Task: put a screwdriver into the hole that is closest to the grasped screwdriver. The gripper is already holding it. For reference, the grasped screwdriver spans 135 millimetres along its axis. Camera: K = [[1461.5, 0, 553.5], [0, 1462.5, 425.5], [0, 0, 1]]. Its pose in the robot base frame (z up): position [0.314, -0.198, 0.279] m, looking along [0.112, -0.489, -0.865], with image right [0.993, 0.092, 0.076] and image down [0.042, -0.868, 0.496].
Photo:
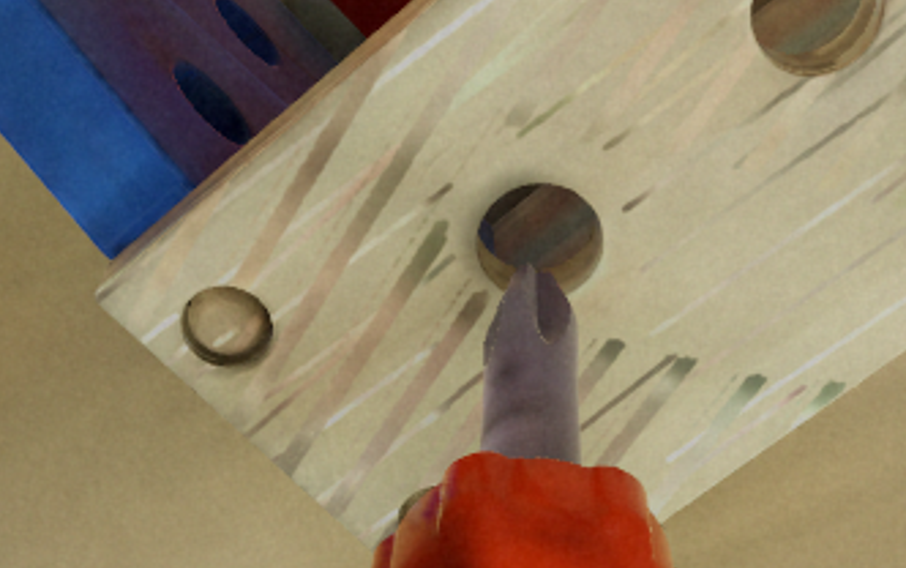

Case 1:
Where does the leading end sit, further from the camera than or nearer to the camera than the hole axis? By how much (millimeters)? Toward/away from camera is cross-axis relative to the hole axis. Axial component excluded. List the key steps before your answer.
Leading end at (531, 281), hole at (540, 243)
Gap along the axis ≈ 5.2 mm
Pushed straight in, it lands at (528, 263)
Its miss has a component of 17.8 px further from the camera
Scale that way ≈ 7.88 px/mm
Offset = 17.8 / 7.88 = 2.3 mm
Answer: Further, 2.3 mm

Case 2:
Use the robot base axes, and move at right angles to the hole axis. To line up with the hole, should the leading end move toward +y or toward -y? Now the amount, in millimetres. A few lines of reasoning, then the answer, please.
Move to the right ≈ 1.8 mm, along [0.97, 0.23, 0.00]
Move further from the camera ≈ -2.3 mm, along [0.23, -0.97, 0.00]
y: 1.8 × 0.23 + -2.3 × -0.97 = 2.6 mm
Answer: +y, 2.6 mm

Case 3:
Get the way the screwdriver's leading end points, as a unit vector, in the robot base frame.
[0.06, 0.03, -1.00]

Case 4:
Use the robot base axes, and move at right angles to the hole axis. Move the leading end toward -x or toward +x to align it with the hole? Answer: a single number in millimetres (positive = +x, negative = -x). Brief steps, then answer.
Move to the right ≈ 1.8 mm, along [0.97, 0.23, 0.00]
Move further from the camera ≈ -2.3 mm, along [0.23, -0.97, 0.00]
x: 1.8 × 0.97 + -2.3 × 0.23 = 1.2 mm
Answer: 1.2

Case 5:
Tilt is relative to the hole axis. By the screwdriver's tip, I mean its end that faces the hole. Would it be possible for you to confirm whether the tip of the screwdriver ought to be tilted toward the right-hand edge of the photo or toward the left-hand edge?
It ought to be tilted toward the left-hand edge.

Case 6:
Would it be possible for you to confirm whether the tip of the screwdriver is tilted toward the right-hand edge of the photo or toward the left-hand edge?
It is tilted toward the right-hand edge.

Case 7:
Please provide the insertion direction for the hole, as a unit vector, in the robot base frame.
[0.00, 0.00, -1.00]

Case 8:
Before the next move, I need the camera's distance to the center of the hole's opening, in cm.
17.2 cm

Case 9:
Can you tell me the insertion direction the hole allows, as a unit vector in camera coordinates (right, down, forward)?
[-0.08, -0.50, 0.87]
